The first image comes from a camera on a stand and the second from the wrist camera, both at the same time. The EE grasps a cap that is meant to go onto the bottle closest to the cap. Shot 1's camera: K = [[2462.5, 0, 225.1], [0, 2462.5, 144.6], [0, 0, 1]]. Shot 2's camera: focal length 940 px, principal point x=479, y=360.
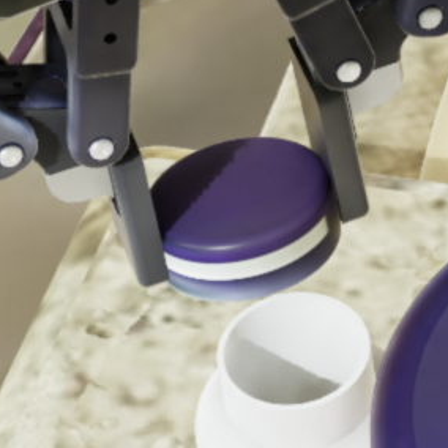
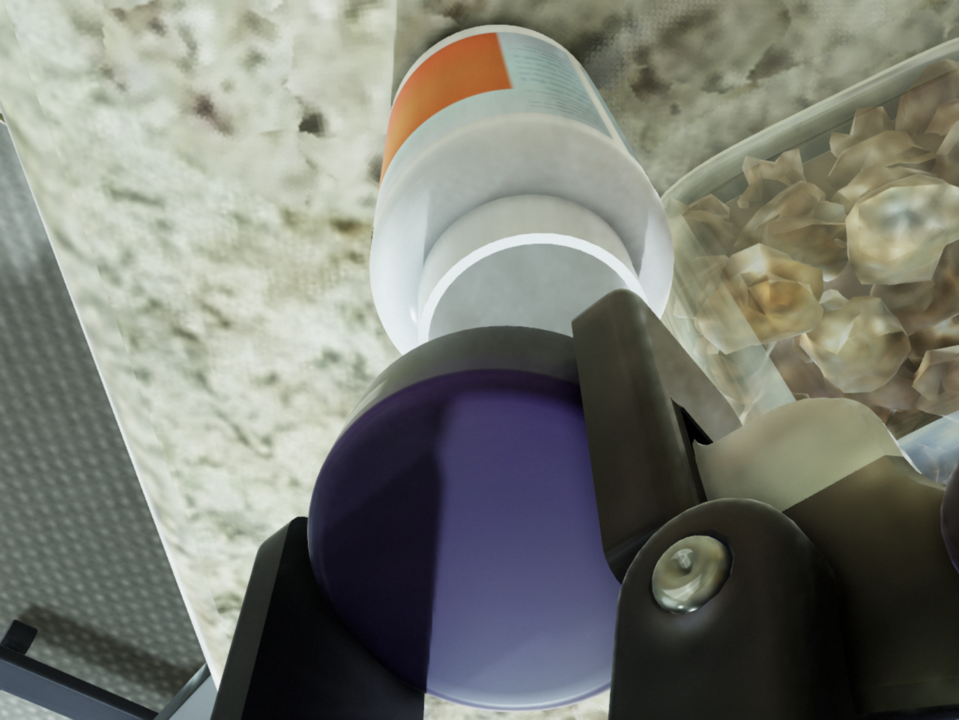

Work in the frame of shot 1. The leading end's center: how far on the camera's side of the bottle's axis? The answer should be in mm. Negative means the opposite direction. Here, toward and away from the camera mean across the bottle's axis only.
-2.6
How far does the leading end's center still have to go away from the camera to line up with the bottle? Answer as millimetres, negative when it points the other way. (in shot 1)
-2.6
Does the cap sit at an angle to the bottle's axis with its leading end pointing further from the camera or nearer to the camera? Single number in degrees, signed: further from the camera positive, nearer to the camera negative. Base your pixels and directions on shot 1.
-11
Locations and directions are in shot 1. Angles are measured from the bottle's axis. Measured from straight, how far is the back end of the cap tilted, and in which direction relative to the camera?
11°, away from the camera
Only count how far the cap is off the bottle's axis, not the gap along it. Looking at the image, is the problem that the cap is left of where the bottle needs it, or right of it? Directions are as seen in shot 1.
It's left of it.
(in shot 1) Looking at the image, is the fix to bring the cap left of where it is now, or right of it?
The fix is to bring it right.
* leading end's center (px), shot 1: x=248, y=244
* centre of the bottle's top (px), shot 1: x=293, y=349
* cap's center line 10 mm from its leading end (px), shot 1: x=239, y=206
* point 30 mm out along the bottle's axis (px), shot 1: x=276, y=258
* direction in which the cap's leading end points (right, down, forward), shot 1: [0.20, 0.82, 0.54]
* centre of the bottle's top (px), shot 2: x=535, y=342
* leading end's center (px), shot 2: x=510, y=488
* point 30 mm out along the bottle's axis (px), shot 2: x=559, y=468
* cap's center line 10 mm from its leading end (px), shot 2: x=503, y=536
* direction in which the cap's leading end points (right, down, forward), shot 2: [0.10, -0.37, 0.92]
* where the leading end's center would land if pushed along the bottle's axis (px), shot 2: x=494, y=346
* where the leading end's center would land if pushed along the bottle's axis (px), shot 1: x=267, y=345
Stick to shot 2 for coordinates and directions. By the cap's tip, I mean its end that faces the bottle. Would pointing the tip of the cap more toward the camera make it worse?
No
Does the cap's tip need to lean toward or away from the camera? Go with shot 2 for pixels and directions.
It needs to lean toward the camera.
